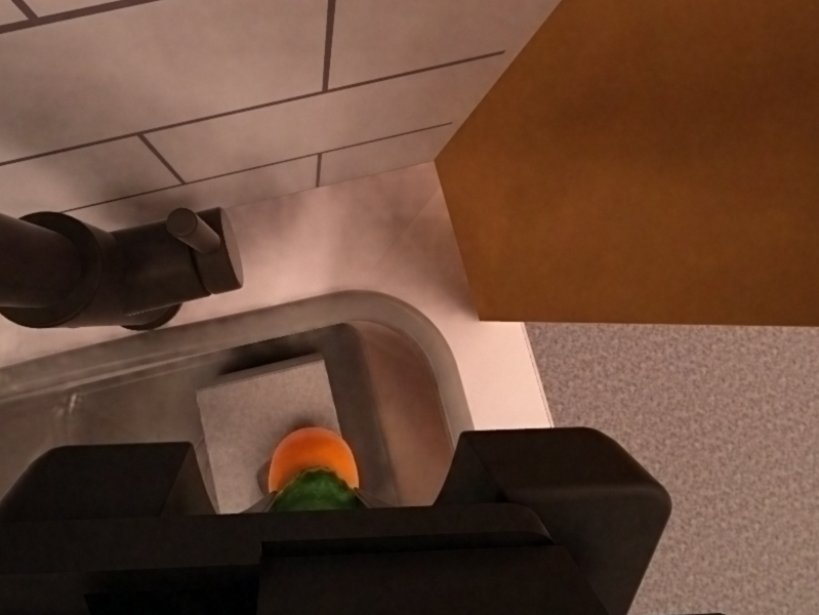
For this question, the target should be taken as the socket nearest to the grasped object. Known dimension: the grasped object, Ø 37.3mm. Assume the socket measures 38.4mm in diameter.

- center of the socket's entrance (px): (290, 495)
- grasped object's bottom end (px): (313, 468)
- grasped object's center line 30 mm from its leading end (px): (314, 504)
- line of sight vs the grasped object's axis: 23 deg
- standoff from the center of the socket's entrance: 10.1 mm
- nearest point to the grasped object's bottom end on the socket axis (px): (289, 506)
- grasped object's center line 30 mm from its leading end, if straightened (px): (314, 499)
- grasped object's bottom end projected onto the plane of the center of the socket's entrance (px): (312, 459)

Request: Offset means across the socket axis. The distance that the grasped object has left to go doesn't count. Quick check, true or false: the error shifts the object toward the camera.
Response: True

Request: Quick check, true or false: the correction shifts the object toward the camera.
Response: False

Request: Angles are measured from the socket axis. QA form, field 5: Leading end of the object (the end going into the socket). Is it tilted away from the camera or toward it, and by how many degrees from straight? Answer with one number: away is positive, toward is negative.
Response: -3°

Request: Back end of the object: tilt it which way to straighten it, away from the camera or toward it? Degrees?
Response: Toward the camera, 3°

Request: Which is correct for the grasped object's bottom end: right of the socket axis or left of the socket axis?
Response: right
